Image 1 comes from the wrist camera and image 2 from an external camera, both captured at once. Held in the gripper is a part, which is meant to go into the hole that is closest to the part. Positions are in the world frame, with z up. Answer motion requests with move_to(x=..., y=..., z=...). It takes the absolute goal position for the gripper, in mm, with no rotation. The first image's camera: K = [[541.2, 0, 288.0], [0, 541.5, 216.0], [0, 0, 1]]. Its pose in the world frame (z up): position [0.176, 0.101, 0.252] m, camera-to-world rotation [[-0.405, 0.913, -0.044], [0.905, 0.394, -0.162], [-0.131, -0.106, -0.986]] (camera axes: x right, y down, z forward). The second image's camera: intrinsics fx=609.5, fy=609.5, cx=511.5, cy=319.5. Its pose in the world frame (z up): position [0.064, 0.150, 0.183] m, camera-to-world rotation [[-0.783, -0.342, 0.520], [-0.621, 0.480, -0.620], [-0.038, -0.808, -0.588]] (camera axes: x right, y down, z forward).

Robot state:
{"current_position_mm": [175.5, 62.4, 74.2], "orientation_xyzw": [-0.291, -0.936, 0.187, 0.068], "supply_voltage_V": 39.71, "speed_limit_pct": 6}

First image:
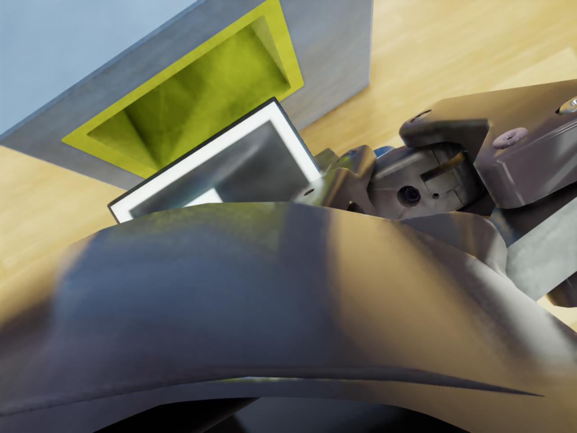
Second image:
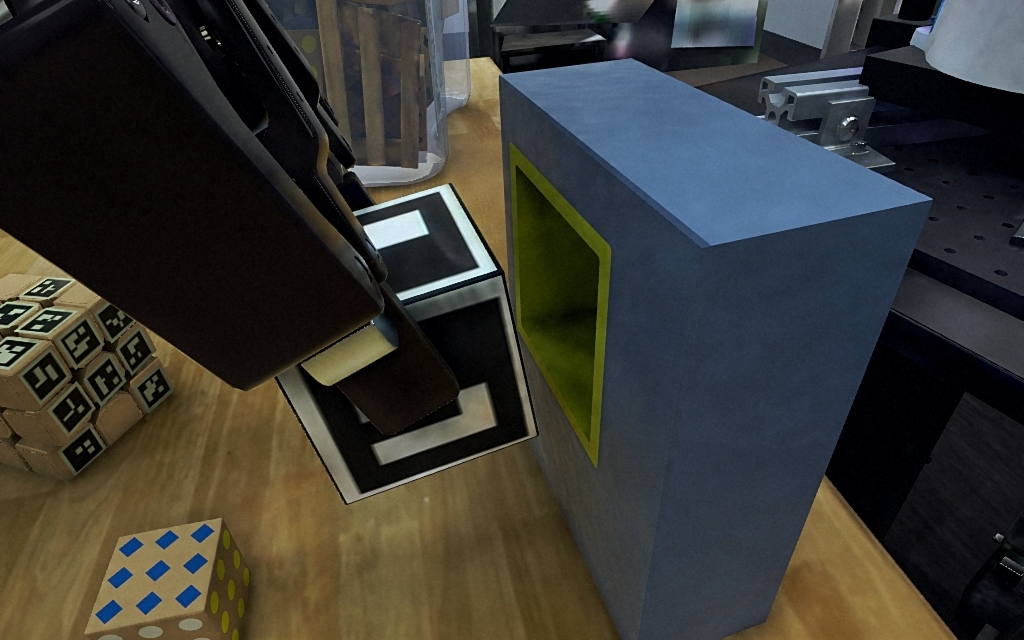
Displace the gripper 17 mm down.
move_to(x=175.5, y=62.4, z=57.2)
